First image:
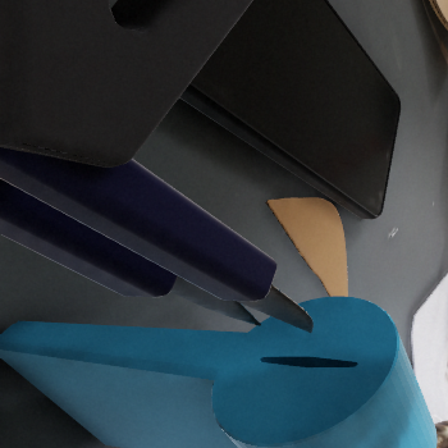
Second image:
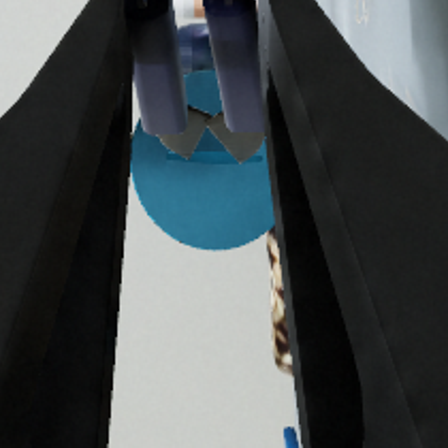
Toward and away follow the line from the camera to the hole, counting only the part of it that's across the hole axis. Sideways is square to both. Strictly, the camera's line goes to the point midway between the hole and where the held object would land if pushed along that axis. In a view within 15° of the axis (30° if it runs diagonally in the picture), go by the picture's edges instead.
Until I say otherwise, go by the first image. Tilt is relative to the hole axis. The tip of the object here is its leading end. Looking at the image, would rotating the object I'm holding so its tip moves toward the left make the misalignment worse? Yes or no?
No
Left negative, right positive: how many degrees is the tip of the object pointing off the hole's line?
11.6°
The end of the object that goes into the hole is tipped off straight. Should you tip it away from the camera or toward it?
toward
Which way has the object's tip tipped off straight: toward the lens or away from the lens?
Away from the lens, by 16.8°.
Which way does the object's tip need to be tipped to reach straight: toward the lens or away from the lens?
Toward the lens, by 16.8°.
